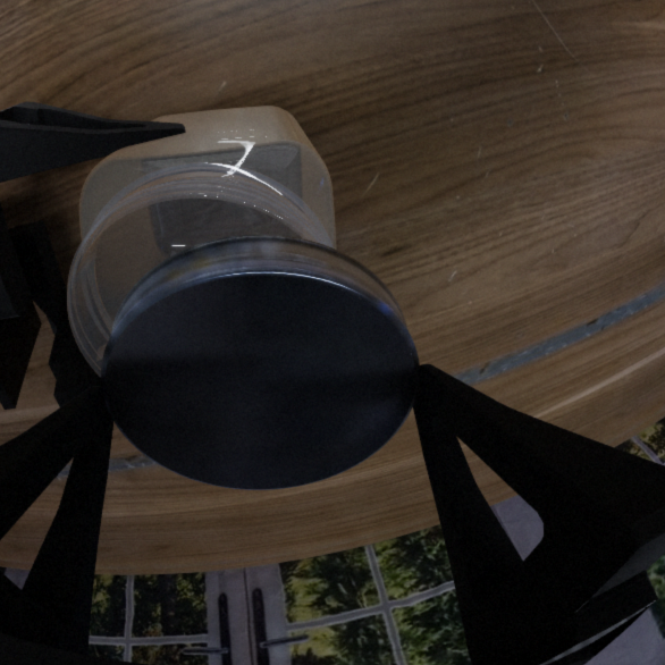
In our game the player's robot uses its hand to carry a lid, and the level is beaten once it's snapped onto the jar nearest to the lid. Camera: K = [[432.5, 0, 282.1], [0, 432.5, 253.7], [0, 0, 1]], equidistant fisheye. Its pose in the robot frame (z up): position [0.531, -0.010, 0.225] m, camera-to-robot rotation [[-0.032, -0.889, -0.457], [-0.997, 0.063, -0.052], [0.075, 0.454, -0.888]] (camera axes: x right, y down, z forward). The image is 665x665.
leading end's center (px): [260, 370]
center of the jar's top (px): [202, 329]
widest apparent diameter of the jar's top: 279 px
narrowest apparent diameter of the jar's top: 228 px
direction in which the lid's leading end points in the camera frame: [-0.06, -0.47, 0.88]
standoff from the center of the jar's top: 3 mm
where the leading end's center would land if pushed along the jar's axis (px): [259, 364]
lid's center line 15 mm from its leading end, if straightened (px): [262, 408]

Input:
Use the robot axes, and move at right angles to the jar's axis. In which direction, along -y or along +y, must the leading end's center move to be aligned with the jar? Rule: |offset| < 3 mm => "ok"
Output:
+y

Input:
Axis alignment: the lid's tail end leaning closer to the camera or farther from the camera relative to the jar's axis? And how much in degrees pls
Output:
farther, 1°

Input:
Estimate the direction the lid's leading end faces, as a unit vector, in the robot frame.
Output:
[0.02, -0.02, -1.00]

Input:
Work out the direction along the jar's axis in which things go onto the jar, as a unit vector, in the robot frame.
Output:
[0.00, 0.00, -1.00]

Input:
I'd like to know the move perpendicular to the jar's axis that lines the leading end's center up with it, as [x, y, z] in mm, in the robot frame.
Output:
[13.7, 14.9, 0.0]

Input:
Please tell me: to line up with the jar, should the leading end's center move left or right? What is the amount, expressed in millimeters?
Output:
left, 16 mm

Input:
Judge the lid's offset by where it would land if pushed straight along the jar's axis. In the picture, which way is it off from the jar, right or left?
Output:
right

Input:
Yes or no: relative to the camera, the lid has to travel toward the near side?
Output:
Yes

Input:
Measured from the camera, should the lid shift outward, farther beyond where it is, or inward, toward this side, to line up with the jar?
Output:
Inward

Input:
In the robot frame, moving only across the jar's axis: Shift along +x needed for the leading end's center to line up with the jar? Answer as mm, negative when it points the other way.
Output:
14
